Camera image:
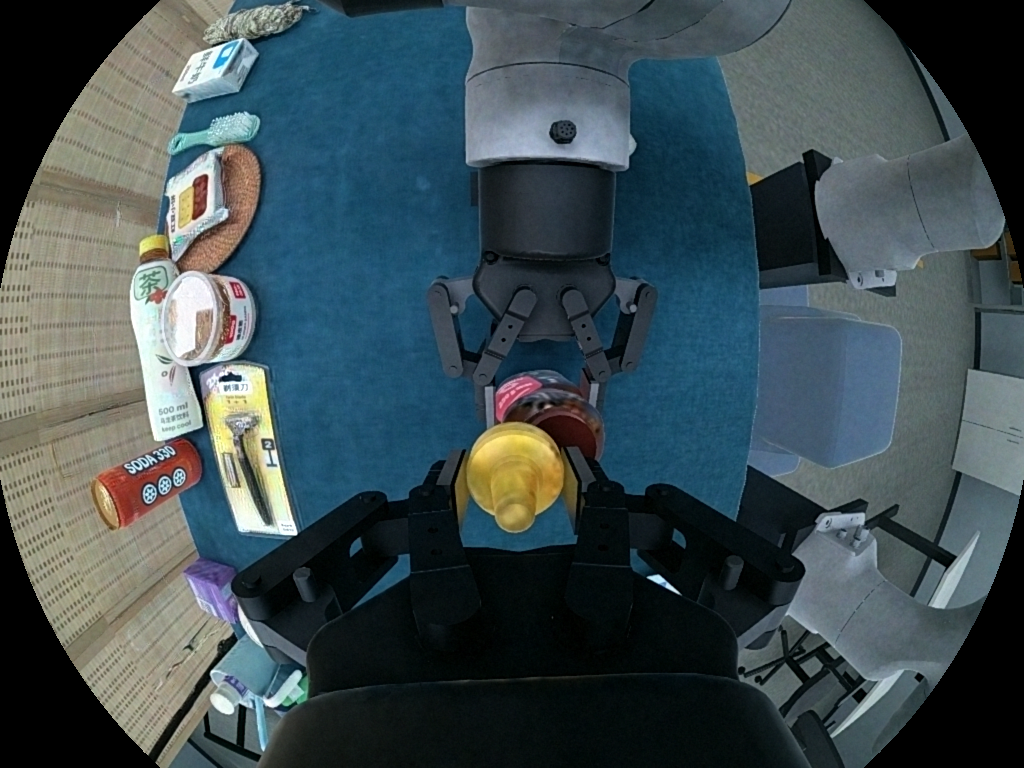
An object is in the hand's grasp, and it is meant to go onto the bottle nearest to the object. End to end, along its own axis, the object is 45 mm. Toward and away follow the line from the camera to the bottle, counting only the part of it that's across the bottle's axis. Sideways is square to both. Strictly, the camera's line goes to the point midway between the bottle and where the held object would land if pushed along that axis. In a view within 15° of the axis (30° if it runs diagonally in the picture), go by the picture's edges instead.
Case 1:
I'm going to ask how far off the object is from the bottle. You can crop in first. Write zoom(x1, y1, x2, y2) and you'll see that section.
zoom(440, 360, 700, 620)
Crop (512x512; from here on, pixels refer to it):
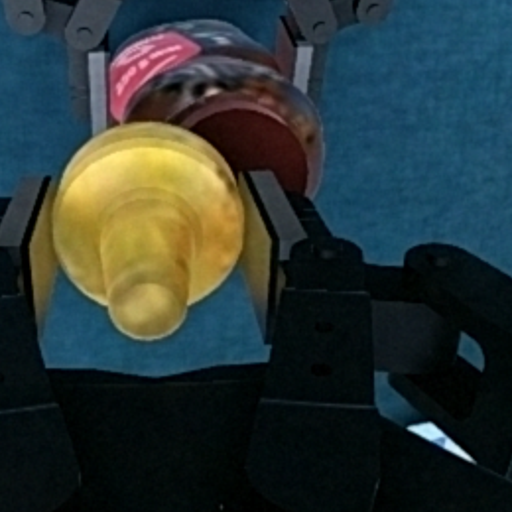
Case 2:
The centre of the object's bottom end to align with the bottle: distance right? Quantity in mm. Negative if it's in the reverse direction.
22.5
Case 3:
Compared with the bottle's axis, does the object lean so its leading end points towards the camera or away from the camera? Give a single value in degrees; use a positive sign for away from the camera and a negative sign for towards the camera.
1
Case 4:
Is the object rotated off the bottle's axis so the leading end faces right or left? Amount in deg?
right, 3 degrees
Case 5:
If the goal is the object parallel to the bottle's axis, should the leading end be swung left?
yes
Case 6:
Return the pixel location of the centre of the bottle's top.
(237, 179)
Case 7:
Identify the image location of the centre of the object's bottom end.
(147, 208)
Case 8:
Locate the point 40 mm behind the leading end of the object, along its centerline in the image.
(148, 288)
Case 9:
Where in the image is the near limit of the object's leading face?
(115, 125)
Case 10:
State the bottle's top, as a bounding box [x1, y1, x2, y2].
[165, 109, 308, 245]
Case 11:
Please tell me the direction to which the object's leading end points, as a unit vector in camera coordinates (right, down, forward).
[0.00, -0.14, 0.99]
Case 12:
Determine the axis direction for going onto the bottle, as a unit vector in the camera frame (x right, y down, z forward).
[-0.06, -0.15, 0.99]
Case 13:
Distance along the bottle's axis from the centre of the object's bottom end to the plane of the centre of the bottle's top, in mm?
12.5 mm
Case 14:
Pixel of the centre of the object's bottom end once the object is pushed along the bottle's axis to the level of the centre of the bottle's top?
(144, 189)
